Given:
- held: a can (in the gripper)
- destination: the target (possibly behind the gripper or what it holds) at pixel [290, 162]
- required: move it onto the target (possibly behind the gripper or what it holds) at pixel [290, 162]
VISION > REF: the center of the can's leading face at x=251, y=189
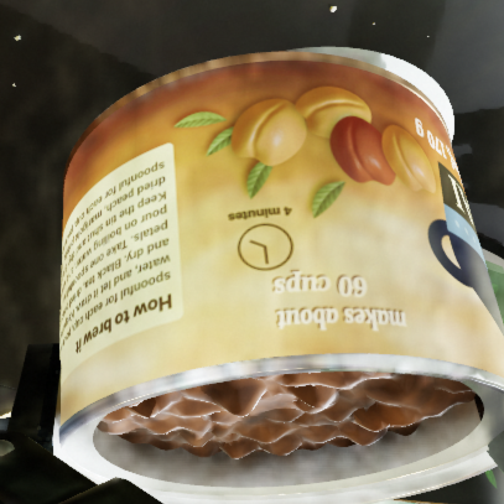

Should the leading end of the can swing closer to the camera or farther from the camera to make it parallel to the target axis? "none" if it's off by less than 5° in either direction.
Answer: none
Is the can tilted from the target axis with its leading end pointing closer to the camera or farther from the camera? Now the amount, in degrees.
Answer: 0°
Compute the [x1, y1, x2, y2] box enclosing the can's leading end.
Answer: [62, 50, 448, 281]
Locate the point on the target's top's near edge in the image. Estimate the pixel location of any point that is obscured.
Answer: x=277, y=50
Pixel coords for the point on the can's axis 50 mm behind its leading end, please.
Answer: x=277, y=401
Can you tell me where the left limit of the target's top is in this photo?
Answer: x=136, y=187
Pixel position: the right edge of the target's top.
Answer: x=454, y=134
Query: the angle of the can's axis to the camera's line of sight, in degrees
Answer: 55°
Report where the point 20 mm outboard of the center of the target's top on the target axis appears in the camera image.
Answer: x=302, y=235
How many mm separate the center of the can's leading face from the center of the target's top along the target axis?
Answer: 7.3 mm
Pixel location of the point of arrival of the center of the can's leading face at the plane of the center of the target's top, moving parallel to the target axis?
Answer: x=248, y=163
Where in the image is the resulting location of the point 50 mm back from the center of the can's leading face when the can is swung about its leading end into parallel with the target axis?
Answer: x=280, y=401
